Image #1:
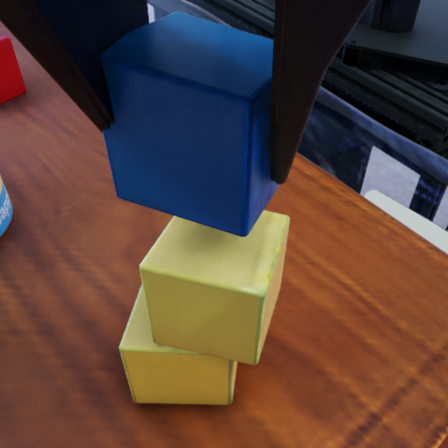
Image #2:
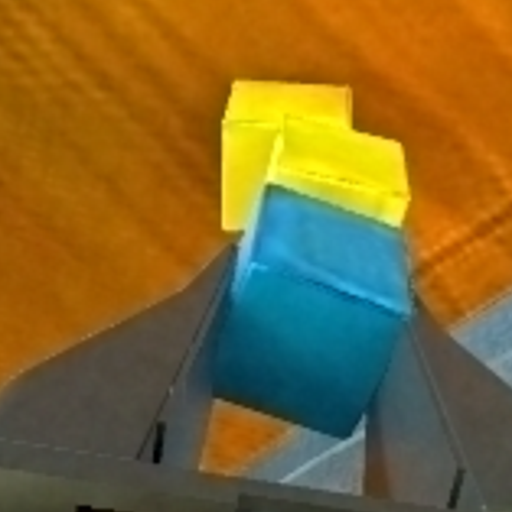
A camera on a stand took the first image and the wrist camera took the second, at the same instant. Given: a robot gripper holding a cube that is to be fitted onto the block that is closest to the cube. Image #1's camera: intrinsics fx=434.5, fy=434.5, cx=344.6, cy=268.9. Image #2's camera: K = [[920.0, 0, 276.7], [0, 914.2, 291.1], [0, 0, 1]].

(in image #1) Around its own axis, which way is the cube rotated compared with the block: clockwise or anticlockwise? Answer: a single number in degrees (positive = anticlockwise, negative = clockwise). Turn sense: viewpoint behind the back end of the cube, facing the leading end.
-8
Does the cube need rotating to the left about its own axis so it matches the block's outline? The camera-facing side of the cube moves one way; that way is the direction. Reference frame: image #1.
no
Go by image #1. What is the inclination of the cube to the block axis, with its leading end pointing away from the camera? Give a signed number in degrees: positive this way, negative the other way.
1
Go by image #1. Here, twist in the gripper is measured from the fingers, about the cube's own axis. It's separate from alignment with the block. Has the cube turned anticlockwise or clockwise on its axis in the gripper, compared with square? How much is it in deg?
clockwise, 12°
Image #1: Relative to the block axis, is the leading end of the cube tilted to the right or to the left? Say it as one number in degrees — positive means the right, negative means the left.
0
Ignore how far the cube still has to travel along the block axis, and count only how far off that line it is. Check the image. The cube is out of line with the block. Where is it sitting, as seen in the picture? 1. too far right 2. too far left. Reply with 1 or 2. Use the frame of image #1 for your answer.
2
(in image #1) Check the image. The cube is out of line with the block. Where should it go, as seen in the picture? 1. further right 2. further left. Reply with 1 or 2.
1
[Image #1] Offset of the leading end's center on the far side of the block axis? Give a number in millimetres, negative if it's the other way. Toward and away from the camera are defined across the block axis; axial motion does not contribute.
3.3
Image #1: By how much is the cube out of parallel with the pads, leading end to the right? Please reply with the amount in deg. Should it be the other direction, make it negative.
0
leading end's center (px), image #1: (212, 182)
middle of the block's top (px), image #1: (222, 238)
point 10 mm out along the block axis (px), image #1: (222, 205)
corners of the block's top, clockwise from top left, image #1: (186, 191), (291, 214), (265, 295), (135, 268)
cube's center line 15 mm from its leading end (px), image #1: (211, 122)
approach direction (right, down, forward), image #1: [-0.19, 0.71, 0.68]
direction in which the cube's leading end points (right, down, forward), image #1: [-0.19, 0.70, 0.69]
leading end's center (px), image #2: (309, 266)
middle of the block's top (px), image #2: (323, 246)
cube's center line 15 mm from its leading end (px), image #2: (306, 309)
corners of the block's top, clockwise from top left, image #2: (270, 164), (412, 196), (371, 320), (241, 292)
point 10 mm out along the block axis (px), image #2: (322, 270)
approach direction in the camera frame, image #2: [0.07, -0.52, 0.85]
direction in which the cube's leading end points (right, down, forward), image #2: [0.07, -0.54, 0.84]
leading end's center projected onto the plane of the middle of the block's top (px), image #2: (312, 233)
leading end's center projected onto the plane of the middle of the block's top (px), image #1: (213, 229)
